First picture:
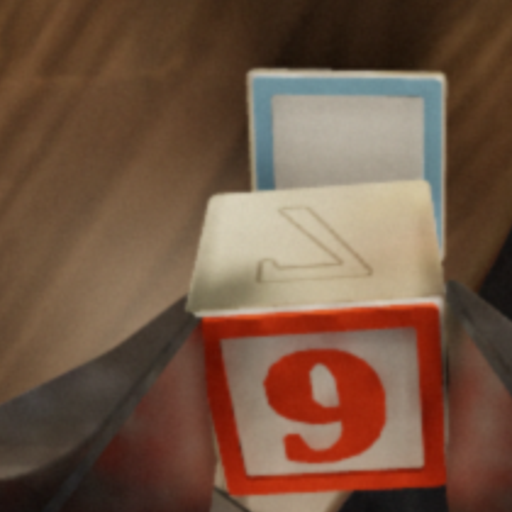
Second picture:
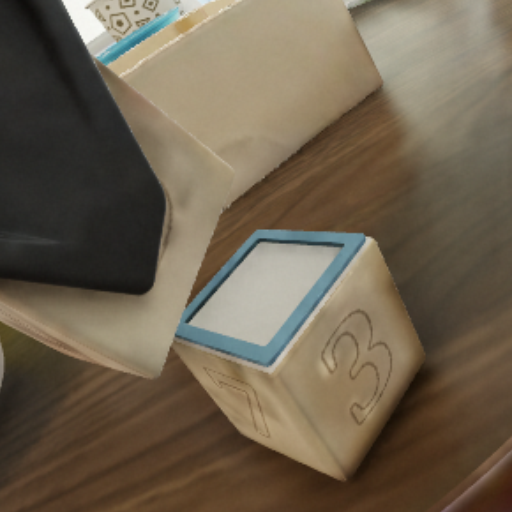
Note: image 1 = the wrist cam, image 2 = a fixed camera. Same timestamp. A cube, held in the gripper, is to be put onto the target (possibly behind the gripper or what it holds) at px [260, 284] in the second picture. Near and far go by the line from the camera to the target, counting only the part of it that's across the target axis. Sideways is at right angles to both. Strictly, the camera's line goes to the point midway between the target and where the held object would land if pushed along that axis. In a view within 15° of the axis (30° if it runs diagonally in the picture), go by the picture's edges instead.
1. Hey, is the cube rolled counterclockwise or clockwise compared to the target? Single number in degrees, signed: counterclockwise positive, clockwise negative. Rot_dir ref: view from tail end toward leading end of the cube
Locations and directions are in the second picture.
5
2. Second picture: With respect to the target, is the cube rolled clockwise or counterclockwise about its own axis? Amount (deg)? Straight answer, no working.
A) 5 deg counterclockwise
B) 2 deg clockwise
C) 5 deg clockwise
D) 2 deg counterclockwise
A
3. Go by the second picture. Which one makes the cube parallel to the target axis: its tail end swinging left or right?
right
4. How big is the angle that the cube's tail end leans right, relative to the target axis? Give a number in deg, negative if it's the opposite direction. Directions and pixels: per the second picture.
-20
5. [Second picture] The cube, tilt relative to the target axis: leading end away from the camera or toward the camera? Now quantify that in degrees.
8 deg away
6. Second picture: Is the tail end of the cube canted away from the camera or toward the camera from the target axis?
toward
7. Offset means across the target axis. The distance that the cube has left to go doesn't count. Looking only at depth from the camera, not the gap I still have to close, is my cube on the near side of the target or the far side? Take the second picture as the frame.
It's on the near side.
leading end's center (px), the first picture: [328, 276]
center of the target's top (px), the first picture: [348, 169]
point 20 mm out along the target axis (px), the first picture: [350, 190]
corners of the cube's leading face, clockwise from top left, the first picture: [208, 192], [429, 174], [436, 352], [240, 365]
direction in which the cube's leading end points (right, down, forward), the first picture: [0.03, -0.61, 0.79]
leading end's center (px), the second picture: [145, 272]
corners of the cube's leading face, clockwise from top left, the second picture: [136, 197], [241, 169], [161, 382], [69, 358]
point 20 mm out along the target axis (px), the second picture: [193, 187]
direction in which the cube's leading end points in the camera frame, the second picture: [0.65, 0.42, 0.64]
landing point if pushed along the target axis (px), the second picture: [199, 340]
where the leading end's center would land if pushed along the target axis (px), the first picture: [328, 254]
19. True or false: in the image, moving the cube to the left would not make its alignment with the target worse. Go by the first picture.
False
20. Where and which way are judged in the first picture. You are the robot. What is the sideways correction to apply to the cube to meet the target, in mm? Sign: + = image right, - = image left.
+2.9 mm
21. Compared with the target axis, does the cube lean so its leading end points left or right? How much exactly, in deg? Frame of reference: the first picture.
0 deg
